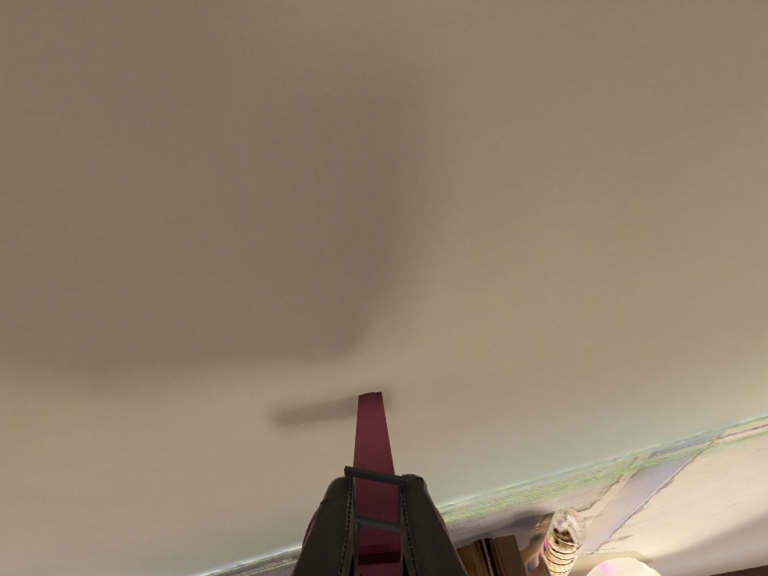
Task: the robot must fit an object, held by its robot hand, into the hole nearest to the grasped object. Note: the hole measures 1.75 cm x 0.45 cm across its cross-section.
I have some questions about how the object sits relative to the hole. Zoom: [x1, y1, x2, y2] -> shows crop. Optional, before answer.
[290, 426, 440, 576]
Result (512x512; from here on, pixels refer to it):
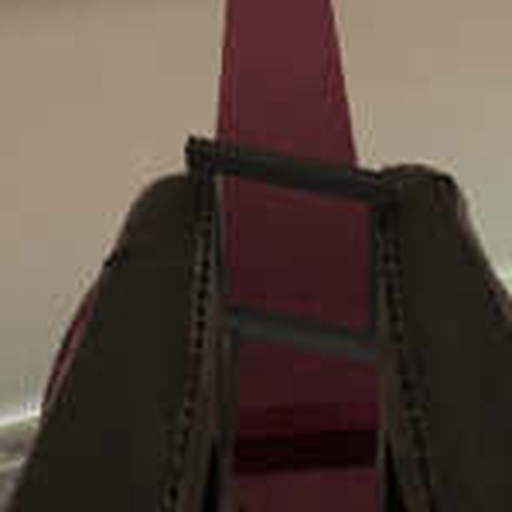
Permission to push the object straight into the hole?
Not yet. Swing the object's tail end 18° down in the image, pivoting on its leading end. Twist it 16° counterclockwise, as seen from its tail end. Move the object 2 mm down in the image. Then guide it straight in.
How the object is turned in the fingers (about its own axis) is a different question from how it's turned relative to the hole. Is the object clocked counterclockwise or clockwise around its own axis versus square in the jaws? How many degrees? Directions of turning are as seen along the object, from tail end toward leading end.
clockwise, 14°
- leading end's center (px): (297, 340)
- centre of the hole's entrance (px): (296, 437)
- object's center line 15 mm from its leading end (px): (293, 202)
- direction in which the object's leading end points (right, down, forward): [0.01, 0.88, 0.47]
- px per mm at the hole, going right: 12.3
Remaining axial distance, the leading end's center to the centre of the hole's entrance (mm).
Hard to tell when looking along the axis: probably 20 to 35 mm. A side view would settle it.
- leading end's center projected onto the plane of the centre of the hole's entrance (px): (298, 409)
